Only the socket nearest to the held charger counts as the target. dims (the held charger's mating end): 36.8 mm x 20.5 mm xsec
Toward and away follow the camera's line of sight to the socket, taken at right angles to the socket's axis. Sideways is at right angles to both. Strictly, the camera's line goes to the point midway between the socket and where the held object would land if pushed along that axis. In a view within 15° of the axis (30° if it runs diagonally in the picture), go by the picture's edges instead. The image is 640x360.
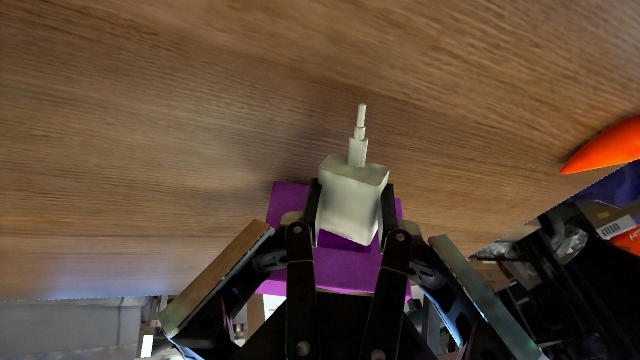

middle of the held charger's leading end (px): [346, 235]
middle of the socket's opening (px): [344, 236]
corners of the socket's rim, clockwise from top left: [318, 219], [370, 226], [371, 253], [316, 246]
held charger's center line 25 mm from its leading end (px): [349, 208]
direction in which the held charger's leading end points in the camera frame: [-0.02, 0.80, 0.61]
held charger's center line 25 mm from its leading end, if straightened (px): [354, 216]
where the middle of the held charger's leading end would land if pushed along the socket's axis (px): [344, 240]
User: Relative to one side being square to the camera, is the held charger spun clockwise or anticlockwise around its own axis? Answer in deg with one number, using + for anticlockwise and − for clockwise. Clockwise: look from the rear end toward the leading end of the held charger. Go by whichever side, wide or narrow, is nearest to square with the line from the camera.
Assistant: -19
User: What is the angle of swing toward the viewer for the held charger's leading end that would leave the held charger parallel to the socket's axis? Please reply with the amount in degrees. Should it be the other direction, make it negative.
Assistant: -11
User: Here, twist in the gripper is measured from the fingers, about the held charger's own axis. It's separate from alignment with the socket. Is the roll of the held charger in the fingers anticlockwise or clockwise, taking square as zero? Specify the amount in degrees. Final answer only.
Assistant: 21° clockwise
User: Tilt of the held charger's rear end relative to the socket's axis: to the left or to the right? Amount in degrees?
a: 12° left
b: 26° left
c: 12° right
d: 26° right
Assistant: a
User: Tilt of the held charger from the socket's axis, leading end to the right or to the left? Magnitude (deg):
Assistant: 12° right
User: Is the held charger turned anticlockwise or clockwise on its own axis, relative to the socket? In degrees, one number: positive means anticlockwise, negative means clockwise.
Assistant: -25
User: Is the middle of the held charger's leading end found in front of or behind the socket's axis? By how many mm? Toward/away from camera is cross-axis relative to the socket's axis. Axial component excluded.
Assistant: 3.3 mm in front
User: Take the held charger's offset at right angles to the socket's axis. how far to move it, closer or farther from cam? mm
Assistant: farther, 3.3 mm
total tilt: 16°
